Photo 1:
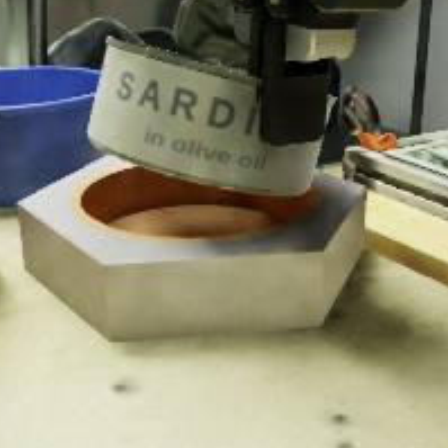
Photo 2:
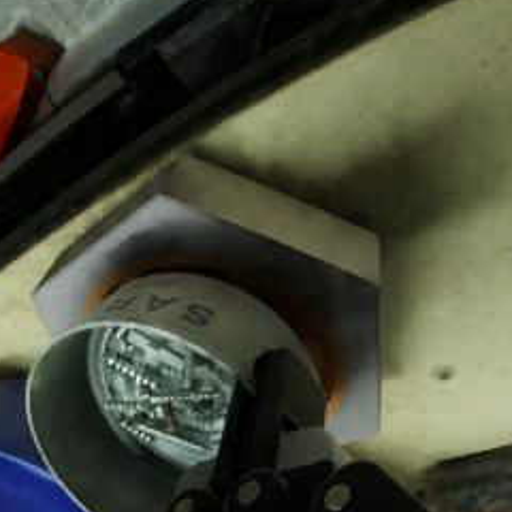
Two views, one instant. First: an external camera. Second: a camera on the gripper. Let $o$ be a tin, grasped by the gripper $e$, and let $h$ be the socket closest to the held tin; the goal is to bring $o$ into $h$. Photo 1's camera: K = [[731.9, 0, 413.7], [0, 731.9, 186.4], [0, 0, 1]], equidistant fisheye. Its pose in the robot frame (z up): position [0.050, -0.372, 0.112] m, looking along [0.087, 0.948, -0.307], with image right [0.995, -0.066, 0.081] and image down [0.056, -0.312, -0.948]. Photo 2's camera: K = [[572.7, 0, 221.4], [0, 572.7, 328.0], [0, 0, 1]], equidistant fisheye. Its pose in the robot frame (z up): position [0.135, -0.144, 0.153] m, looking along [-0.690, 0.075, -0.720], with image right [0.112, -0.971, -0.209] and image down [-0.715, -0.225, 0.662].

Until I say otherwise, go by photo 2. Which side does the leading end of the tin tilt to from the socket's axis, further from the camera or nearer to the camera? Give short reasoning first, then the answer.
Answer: If it were straight, the tin would be seen about 51° from end-on
It's seen about 41° from end-on
Its tail end leans 51 - 41 = 10° nearer to the camera, so its leading end points further from the camera
Answer: Further
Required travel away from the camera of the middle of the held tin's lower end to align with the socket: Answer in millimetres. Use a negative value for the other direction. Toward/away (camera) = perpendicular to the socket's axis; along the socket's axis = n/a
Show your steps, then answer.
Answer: Photo 2: leading end at (199, 390), socket at (208, 368)
Photo 1: leading end at (197, 163), socket at (195, 193)
Let g be the gap along the axis, d the offset away from photo 2's camera, and s the offset to the right in photo 2
s ≈ -0.6 mm
In photo 2 it looks 7.7 mm out along the axis: 0.74 g + 0.67 d = 7.7
In photo 1 it looks 0.9 mm across the axis (right is positive): -0.94 d - 0.33 s = 0.9
Solving: g = 11.1 mm, d = -0.7 mm
Answer: 0.7
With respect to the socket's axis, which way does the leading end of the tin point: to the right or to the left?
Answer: Right
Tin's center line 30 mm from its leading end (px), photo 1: (219, 80)
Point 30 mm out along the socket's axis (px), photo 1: (195, 110)
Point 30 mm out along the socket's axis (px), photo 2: (185, 439)
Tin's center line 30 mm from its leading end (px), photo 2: (157, 447)
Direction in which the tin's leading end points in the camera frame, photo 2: [0.35, -0.44, 0.82]
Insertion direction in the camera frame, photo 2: [0.21, -0.66, 0.72]
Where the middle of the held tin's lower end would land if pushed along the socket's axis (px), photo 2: (207, 366)
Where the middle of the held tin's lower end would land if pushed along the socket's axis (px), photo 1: (198, 192)
